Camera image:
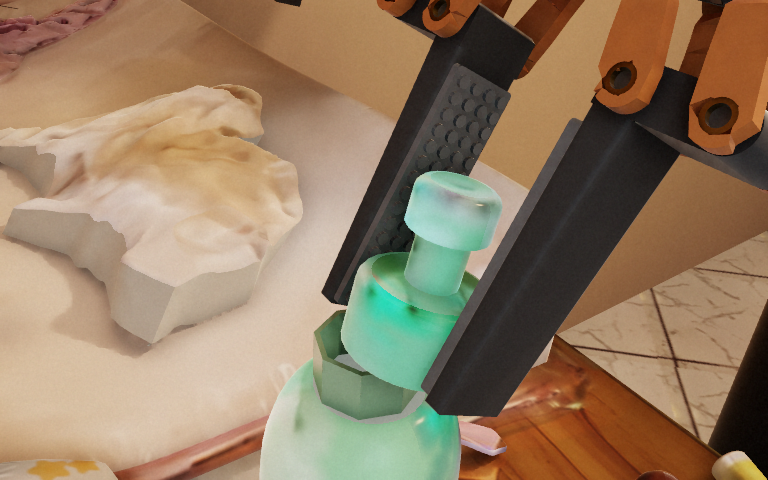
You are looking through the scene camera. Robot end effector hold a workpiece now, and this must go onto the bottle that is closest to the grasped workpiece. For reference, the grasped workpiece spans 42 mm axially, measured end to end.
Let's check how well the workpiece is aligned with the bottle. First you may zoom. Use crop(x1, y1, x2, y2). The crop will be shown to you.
crop(180, 20, 640, 480)
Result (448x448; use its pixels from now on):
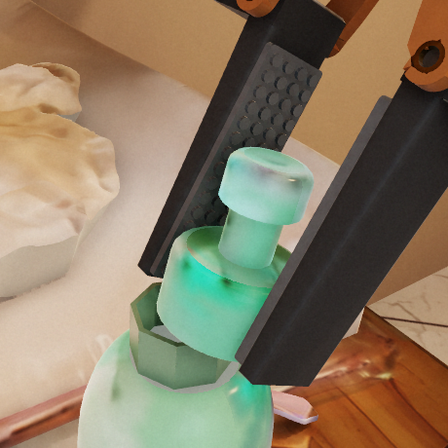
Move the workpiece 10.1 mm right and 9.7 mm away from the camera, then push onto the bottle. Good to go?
No. That move goes the wrong way. Tilt the workpiece's tail end 10 deg left and 8 deg toward the camera, pivoting on its leading end. Shift the workpiece 10.1 mm left and 9.7 mm away from the camera. Then guide it straight on.
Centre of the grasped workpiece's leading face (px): (223, 320)
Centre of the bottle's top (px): (184, 310)
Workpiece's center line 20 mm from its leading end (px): (246, 248)
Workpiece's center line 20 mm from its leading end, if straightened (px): (231, 251)
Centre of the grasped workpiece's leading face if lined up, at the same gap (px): (185, 292)
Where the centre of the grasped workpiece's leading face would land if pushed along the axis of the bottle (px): (221, 338)
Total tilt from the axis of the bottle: 13 deg
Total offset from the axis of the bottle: 14.0 mm
